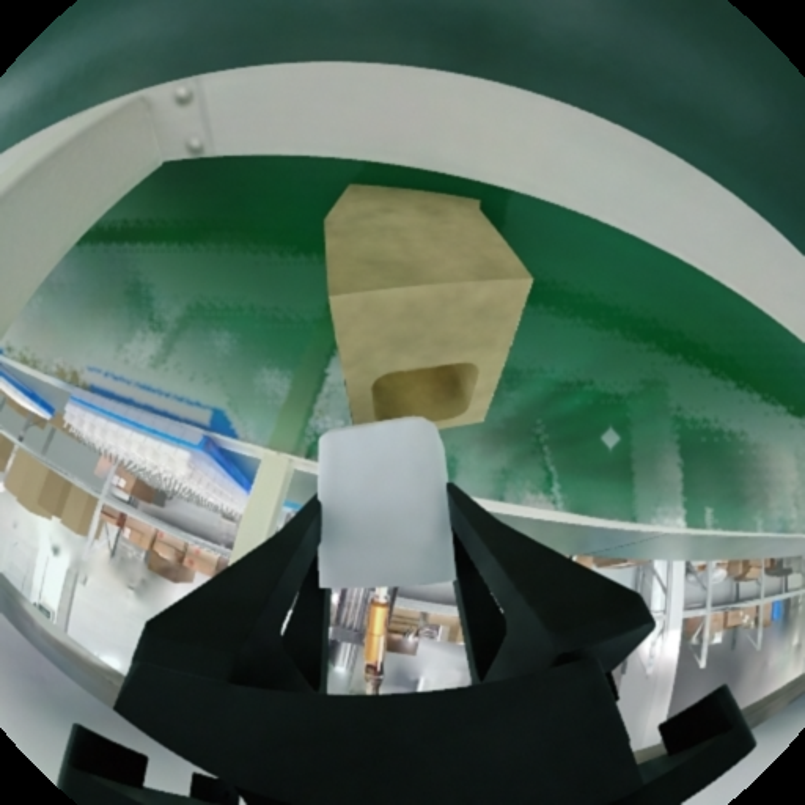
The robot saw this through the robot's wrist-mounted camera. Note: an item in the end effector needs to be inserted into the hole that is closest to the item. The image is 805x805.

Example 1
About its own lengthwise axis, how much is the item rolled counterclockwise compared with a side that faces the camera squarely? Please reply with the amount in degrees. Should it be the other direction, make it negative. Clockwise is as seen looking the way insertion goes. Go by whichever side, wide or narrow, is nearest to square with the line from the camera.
15
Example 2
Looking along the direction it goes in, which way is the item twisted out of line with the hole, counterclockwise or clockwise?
It's twisted 15° counterclockwise out of line.
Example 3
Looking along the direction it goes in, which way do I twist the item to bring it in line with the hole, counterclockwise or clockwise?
Twist it 15° clockwise.
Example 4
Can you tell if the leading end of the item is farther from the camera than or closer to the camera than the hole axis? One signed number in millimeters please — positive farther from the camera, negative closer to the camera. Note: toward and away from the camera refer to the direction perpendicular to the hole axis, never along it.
-5.1
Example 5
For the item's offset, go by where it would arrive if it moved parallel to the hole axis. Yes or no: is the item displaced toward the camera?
Yes
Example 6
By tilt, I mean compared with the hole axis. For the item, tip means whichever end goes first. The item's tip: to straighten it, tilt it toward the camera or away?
Away, by 5°.
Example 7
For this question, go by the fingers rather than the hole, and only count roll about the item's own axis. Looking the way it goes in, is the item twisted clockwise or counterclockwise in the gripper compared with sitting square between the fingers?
It's twisted counterclockwise in the gripper.
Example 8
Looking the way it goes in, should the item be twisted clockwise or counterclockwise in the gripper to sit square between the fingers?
It should be twisted clockwise in the gripper.
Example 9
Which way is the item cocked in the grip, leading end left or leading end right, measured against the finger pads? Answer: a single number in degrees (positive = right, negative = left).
0
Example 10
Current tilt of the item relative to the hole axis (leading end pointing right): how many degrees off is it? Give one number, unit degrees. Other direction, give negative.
8
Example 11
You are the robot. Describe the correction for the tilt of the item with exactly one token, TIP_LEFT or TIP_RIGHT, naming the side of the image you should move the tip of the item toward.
TIP_LEFT
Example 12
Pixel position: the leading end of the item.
(384, 441)
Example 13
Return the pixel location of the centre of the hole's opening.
(424, 398)
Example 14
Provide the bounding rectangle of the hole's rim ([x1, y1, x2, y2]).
[371, 362, 479, 427]
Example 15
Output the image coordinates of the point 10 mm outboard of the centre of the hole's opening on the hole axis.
(431, 421)
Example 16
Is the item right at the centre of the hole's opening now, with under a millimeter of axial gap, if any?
no
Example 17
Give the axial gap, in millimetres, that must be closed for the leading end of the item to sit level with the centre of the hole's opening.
16.4 mm
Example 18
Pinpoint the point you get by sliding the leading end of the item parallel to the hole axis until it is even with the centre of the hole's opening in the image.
(377, 401)
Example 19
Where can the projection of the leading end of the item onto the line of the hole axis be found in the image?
(435, 436)
